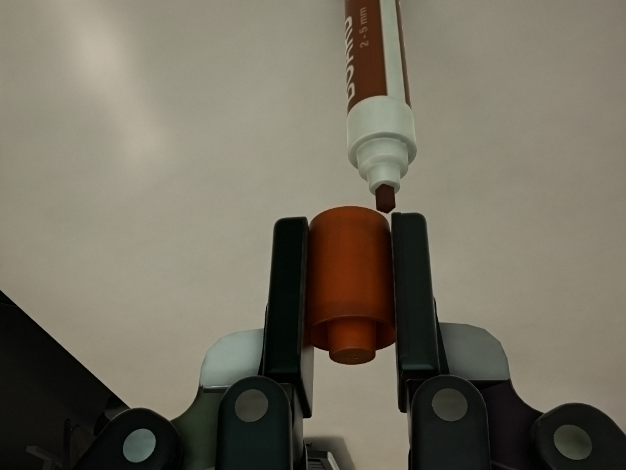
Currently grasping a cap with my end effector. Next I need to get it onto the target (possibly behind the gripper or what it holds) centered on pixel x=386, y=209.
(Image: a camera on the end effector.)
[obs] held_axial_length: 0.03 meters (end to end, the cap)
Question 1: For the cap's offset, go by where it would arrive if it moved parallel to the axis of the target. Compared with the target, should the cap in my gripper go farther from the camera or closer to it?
It should go farther from the camera.
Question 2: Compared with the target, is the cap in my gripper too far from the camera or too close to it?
It's too close to the camera.
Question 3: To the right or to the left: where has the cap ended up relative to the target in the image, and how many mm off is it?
To the left, 8.8 mm
